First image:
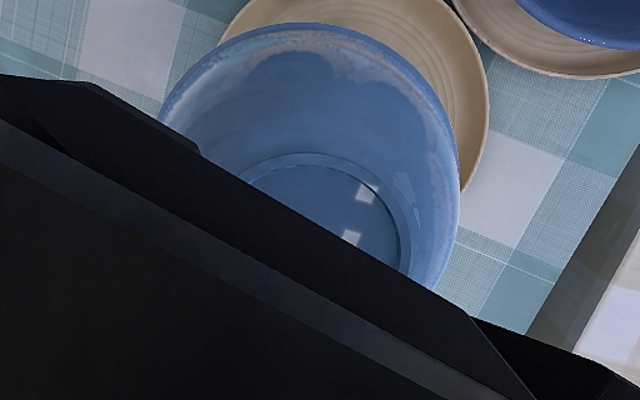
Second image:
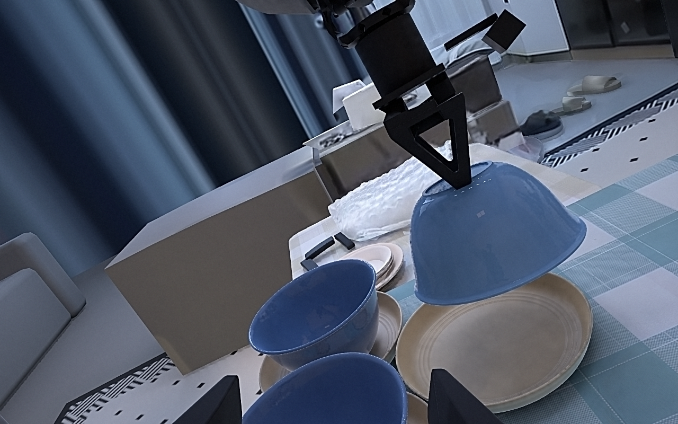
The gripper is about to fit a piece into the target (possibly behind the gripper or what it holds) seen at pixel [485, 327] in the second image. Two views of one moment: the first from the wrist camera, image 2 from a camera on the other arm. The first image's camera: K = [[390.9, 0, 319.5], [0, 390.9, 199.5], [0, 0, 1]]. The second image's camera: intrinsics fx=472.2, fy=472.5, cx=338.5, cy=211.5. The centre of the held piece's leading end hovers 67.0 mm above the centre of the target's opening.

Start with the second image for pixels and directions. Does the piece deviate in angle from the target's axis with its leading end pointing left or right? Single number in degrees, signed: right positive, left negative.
2

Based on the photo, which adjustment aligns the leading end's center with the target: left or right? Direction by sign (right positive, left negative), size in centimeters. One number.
-3.56

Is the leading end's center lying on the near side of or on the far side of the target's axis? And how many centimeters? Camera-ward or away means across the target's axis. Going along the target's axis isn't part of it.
0.74 cm to the far side

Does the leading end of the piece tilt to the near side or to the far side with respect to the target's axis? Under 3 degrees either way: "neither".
near side
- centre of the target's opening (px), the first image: [337, 122]
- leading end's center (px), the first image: [305, 190]
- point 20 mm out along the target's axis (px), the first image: [334, 123]
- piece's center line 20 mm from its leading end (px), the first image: [305, 200]
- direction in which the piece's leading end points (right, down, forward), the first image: [-0.04, -0.28, 0.96]
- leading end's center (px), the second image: [494, 257]
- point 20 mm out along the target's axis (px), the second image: [478, 312]
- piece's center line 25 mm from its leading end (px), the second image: [483, 235]
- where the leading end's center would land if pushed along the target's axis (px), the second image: [517, 311]
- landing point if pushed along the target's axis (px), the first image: [322, 171]

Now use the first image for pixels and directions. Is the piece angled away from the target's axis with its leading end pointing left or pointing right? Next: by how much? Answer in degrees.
11 degrees left

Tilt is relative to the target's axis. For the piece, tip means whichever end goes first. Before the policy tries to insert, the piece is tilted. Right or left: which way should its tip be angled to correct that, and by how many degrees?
Right, 11 degrees
